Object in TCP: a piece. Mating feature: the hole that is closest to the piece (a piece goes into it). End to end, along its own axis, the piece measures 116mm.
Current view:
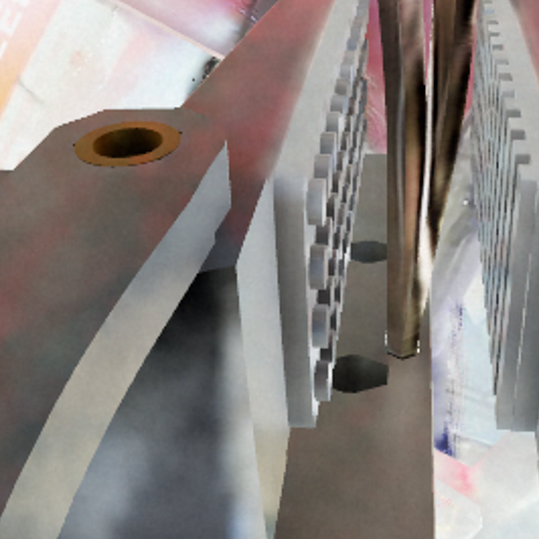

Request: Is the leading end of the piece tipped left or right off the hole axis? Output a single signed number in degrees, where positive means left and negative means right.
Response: 1

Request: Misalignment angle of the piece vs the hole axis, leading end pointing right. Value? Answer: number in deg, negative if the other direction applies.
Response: -1

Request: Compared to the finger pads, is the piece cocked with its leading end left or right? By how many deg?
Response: Left, 2°

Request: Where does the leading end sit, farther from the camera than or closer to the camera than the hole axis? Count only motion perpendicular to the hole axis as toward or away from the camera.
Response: Farther

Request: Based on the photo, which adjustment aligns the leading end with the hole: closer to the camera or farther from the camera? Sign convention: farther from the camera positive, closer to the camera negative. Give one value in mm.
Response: -5.2

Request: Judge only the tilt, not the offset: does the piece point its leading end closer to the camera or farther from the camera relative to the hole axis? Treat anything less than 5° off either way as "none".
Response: Farther

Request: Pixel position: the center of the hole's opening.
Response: (351, 373)

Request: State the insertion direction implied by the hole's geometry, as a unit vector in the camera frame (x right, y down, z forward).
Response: [-0.06, 0.94, 0.32]

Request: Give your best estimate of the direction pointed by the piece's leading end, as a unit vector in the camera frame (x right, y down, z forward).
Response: [-0.09, 0.87, 0.49]

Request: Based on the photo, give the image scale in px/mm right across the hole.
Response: 7.0

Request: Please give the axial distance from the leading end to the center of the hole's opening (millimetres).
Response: 1.3 mm

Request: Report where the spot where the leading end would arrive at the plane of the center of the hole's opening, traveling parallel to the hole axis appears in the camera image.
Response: (401, 356)

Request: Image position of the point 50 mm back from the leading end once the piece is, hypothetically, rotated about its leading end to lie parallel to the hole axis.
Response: (416, 6)

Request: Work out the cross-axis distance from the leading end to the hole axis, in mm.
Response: 8.8 mm
